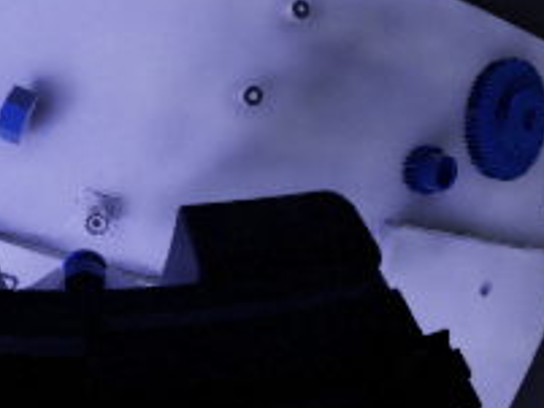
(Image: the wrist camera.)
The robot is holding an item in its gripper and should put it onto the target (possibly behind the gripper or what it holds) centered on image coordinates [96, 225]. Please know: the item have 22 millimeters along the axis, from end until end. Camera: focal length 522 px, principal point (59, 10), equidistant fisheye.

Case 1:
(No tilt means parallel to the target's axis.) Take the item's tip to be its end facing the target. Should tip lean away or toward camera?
away
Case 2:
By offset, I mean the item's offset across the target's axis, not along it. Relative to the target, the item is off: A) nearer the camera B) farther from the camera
B
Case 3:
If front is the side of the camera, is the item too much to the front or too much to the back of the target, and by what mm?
Too much to the back, 7.3 mm.
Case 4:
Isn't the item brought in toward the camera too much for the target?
No
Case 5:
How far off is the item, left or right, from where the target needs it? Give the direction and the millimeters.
5.3 mm left
